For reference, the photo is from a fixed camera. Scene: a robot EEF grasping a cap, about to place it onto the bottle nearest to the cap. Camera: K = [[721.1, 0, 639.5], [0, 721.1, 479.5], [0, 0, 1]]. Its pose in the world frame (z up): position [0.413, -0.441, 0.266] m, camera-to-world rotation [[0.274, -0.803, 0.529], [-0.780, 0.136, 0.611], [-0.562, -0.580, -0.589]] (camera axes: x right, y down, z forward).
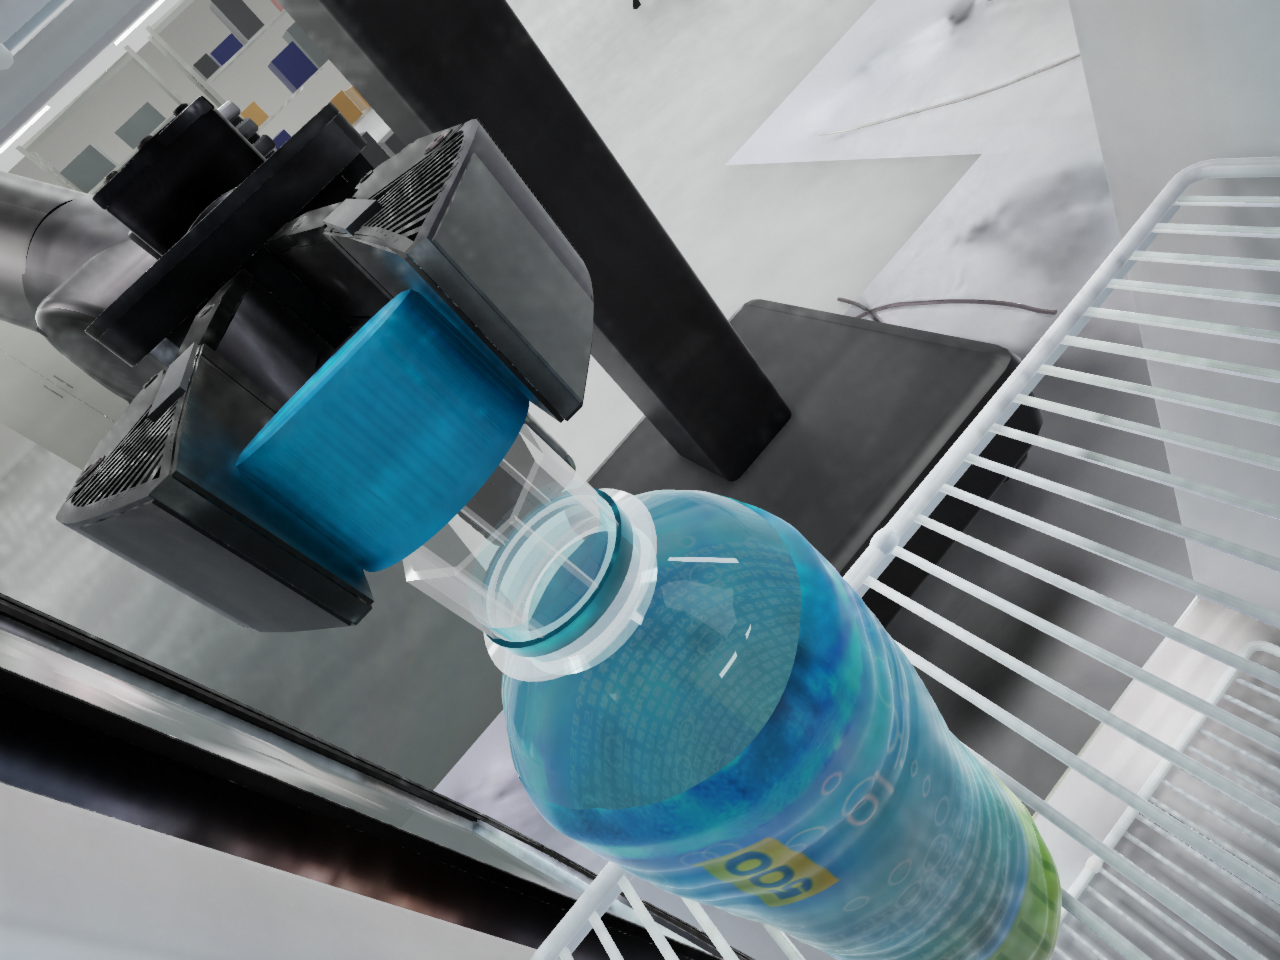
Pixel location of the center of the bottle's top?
[467, 499]

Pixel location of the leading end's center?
[445, 477]

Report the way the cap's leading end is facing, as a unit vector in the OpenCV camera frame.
[0.63, 0.65, 0.42]

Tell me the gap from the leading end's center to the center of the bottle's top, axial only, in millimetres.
2.8

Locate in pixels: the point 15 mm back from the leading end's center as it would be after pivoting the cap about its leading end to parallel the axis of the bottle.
[357, 406]

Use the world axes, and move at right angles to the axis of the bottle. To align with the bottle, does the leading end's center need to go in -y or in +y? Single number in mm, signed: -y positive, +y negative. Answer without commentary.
+2.9

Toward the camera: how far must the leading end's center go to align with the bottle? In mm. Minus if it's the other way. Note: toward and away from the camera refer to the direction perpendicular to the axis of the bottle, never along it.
+3.5

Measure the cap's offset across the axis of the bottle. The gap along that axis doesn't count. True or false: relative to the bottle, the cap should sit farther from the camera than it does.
False

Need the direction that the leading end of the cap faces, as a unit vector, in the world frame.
[-0.12, -0.15, -0.98]

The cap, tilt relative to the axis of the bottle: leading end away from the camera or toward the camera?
Toward

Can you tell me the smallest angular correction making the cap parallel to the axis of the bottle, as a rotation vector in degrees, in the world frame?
[9, -7, 0]

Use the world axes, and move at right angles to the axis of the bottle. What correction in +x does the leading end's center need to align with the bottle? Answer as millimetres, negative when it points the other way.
-2.1

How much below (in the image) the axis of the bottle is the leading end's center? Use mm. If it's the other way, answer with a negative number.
-0.4

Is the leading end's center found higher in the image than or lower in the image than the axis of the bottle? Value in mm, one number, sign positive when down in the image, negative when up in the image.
-0.4

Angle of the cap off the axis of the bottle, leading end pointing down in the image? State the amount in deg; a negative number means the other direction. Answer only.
+2

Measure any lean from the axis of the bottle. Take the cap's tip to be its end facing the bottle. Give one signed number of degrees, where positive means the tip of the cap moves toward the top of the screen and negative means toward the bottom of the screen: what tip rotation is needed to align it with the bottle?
2
